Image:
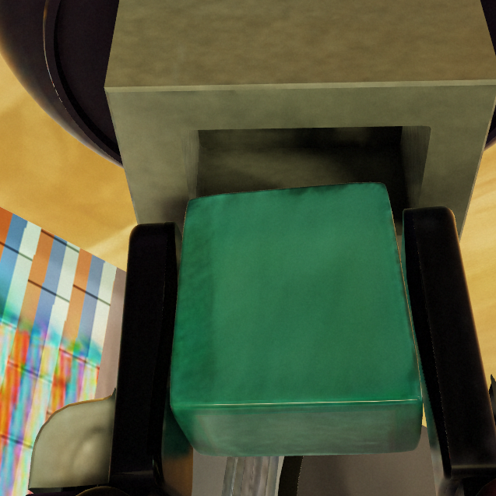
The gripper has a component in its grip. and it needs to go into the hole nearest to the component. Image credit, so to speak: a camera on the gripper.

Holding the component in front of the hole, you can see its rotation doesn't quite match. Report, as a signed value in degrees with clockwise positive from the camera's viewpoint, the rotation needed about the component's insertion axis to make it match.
+6 degrees
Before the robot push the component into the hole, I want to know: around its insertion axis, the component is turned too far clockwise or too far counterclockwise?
Too far counterclockwise
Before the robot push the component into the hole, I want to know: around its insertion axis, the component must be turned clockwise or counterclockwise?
Clockwise
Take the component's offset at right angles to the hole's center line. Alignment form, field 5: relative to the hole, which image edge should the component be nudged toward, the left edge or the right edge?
Right edge
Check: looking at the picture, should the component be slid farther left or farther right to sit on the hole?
Farther right
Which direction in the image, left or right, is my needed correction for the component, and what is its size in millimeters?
Right, 2.0 mm
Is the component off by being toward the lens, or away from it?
Away from the lens, 5.0 mm.
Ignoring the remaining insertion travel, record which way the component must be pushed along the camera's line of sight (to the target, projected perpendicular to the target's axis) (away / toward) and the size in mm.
Toward, 5.0 mm
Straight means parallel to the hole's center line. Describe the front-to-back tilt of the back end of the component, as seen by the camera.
Leaning away from the camera
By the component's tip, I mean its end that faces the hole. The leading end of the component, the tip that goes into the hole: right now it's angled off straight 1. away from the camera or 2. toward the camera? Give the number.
2
